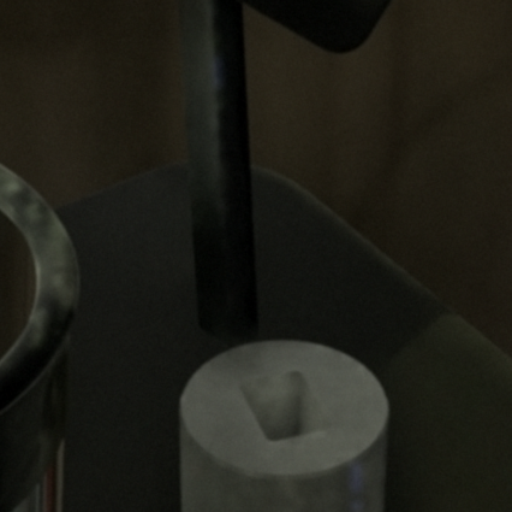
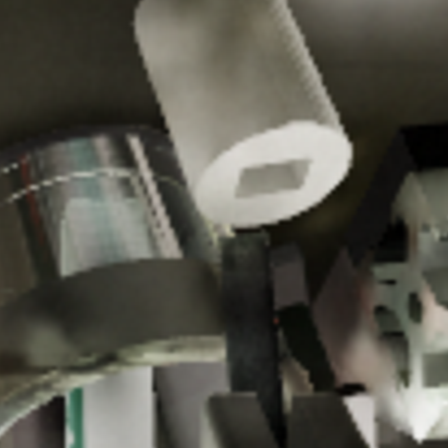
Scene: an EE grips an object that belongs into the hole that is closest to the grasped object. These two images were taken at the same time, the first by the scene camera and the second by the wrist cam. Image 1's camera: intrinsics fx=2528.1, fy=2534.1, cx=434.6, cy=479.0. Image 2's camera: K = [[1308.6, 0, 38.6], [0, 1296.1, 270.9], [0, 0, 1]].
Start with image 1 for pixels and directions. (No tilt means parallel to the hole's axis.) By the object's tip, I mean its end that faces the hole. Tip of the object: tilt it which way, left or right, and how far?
3.0° to the left

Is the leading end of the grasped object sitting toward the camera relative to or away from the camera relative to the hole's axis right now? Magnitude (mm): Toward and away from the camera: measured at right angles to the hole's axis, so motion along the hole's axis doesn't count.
Away, 4.1 mm

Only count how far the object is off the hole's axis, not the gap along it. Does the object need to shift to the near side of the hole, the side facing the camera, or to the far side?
near

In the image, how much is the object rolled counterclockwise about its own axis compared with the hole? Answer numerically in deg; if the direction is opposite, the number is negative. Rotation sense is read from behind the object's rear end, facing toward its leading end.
13.1

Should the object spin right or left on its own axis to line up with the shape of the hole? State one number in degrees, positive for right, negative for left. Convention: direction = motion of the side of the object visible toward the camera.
-13.1

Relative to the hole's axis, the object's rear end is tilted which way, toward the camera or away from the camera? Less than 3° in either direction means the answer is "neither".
Away

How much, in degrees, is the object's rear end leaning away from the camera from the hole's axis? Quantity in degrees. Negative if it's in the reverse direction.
13.6

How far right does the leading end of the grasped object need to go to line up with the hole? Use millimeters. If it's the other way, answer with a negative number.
6.6
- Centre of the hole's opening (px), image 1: [284, 405]
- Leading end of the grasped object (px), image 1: [228, 335]
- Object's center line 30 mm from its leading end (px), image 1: [214, 91]
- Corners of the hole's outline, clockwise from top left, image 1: [237, 383], [300, 369], [332, 428], [268, 442]
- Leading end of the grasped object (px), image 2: [243, 240]
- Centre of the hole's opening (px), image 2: [272, 178]
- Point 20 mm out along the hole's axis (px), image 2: [315, 285]
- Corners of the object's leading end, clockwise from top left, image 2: [217, 234], [267, 230], [269, 246], [220, 251]
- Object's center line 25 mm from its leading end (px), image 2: [254, 381]
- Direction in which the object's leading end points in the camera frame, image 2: [0.03, -0.81, 0.58]
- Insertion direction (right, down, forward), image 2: [-0.21, -0.81, 0.54]
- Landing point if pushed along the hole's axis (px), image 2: [229, 203]
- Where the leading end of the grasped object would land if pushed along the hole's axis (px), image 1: [229, 382]
